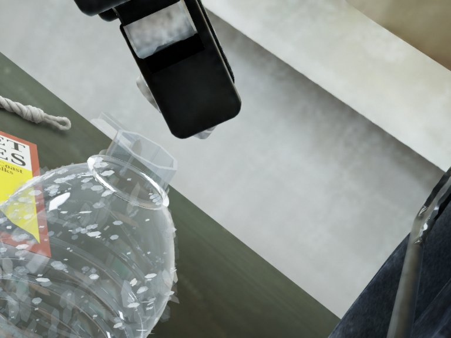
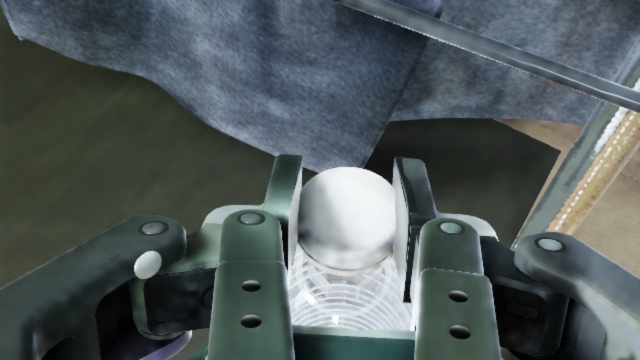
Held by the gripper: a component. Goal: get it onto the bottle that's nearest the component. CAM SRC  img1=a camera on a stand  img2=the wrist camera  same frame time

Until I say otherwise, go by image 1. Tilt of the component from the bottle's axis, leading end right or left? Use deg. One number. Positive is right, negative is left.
-9.1

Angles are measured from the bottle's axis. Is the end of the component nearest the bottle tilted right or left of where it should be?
left

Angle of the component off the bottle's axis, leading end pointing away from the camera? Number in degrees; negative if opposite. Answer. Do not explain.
-0.9

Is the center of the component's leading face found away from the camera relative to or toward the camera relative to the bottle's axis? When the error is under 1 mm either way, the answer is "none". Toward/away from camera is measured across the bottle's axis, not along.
none

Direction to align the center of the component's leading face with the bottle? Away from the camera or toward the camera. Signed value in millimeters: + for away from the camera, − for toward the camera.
0.2
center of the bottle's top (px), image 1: [147, 149]
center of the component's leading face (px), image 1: [171, 109]
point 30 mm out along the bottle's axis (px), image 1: [195, 69]
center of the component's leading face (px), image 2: [347, 231]
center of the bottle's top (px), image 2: [344, 254]
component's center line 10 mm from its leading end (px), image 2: [348, 209]
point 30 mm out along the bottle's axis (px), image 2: [347, 206]
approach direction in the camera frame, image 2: [0.01, 0.50, 0.86]
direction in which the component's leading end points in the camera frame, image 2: [0.00, 0.63, 0.77]
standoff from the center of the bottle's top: 15.5 mm
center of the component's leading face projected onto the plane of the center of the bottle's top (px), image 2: [345, 254]
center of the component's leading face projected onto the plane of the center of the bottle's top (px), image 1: [147, 149]
